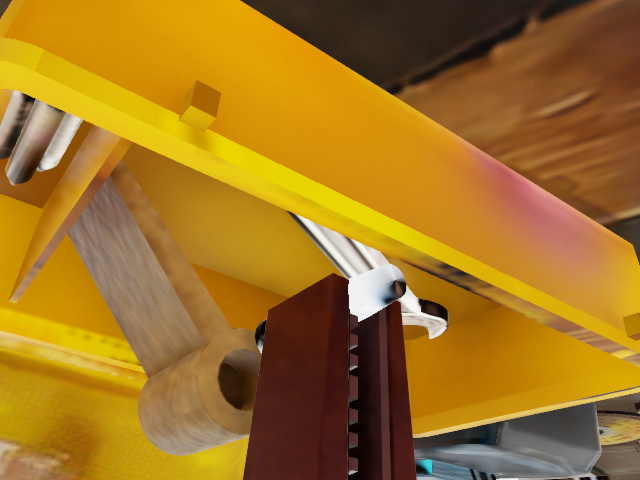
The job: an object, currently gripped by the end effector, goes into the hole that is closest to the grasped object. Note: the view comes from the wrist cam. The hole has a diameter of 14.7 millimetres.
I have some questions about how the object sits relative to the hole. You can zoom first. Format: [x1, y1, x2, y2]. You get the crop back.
[180, 270, 390, 480]
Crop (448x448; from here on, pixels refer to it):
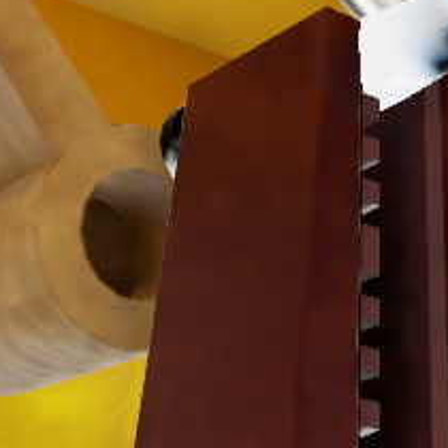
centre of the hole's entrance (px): (140, 233)
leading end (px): (197, 148)
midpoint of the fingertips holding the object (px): (326, 86)
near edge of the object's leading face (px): (164, 163)
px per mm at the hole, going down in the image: 9.1
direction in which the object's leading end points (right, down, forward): [-0.63, 0.39, 0.67]
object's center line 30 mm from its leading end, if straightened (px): (374, 57)
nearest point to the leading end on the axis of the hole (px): (196, 207)
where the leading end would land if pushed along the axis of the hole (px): (143, 176)
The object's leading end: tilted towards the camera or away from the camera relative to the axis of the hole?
towards
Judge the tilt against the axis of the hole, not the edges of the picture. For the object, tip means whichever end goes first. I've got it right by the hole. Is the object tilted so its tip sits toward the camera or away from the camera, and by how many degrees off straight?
Tip toward the camera, 4°
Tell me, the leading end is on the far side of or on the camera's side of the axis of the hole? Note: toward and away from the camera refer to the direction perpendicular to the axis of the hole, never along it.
far side
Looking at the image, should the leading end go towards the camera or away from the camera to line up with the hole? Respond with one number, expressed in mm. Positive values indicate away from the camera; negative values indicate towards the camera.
-3.3
